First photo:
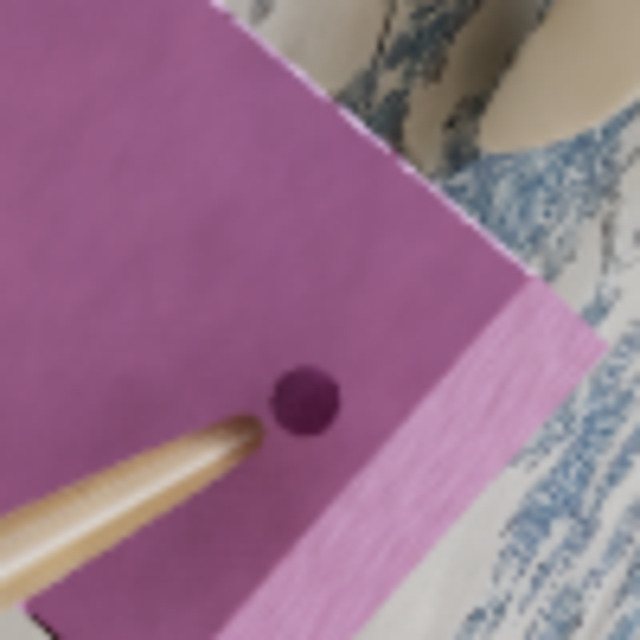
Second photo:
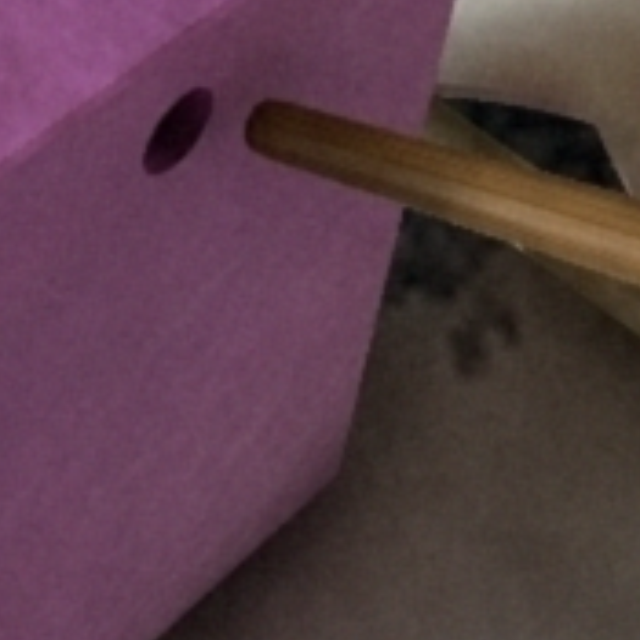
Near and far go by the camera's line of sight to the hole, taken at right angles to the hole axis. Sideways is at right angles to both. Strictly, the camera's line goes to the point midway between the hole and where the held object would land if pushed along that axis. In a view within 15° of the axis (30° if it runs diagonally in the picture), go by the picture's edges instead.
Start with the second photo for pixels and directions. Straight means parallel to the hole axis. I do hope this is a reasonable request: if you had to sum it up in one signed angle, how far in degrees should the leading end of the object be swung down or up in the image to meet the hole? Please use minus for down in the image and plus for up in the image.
+16.8°

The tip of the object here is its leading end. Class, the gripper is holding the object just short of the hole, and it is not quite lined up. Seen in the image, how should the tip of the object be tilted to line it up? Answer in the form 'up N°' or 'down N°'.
up 16.8°

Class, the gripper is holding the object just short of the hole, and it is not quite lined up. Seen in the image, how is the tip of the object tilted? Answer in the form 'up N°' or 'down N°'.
down 16.8°

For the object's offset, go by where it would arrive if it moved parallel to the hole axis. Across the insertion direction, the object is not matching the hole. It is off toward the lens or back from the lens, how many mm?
Back from the lens, 3.7 mm.

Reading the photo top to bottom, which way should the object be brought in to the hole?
Toward the bottom

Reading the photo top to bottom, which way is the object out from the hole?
Toward the top
